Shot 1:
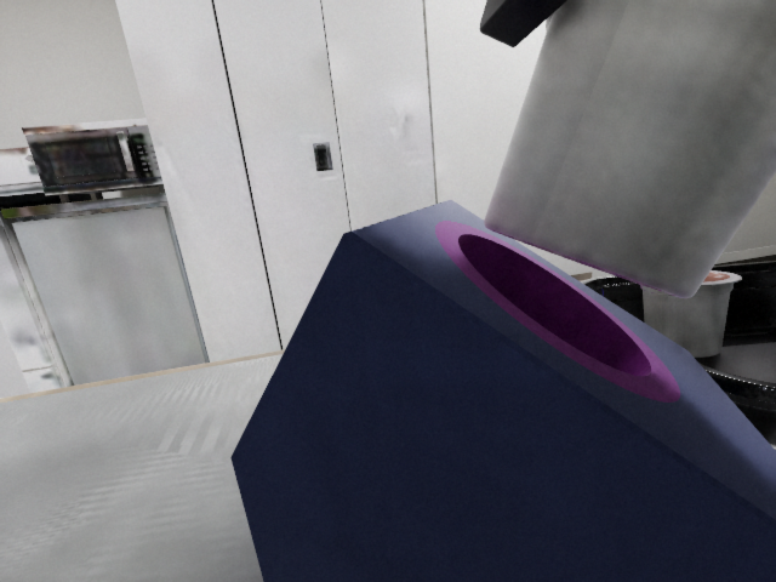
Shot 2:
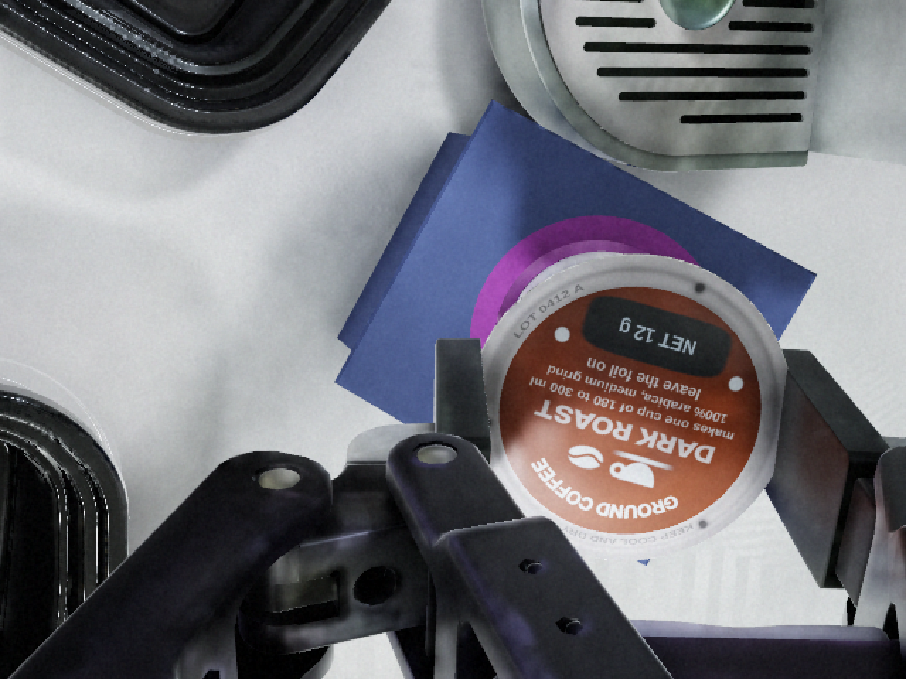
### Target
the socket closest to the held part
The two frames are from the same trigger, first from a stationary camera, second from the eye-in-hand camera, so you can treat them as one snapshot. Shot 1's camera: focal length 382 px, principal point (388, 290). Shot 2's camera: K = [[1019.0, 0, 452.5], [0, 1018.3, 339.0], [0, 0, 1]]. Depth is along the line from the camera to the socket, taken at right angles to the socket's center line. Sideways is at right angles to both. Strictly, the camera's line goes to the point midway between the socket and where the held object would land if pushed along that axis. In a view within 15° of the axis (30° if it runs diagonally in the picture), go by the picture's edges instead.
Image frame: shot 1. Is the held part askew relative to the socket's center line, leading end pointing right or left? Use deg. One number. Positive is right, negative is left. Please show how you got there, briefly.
Leading end at (575, 260)
30 mm back along its center line: (653, 96)
If it were straight, that would be at (706, 104)
The difference has a component of 48.5 px left
At about 6.55 px/mm, that's 48.5 / 6.55 = 7.4 mm
Its rear end leans asin(7.4 / 30) = 14° that way, so its leading end points right
Final answer: 14

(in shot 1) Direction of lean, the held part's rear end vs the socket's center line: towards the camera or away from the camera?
Away

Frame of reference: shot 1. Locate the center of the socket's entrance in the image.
(549, 294)

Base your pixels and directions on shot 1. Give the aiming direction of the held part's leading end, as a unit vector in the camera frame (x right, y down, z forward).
[-0.33, 0.92, 0.22]

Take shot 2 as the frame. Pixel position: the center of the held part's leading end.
(598, 342)

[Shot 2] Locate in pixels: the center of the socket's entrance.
(595, 342)

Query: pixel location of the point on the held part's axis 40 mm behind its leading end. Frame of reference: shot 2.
(625, 404)

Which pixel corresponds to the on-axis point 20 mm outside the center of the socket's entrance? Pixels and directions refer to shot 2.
(595, 341)

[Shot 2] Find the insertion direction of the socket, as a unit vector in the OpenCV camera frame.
[0.14, 0.01, 0.99]

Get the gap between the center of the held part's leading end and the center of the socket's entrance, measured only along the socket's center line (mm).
8.0 mm

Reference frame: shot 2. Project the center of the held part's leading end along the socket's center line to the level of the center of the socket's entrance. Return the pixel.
(597, 342)

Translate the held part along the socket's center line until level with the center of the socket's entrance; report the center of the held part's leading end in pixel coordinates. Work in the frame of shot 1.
(548, 293)

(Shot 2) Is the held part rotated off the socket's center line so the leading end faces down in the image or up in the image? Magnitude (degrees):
Up, 15°

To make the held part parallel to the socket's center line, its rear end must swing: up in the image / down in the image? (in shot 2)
Up
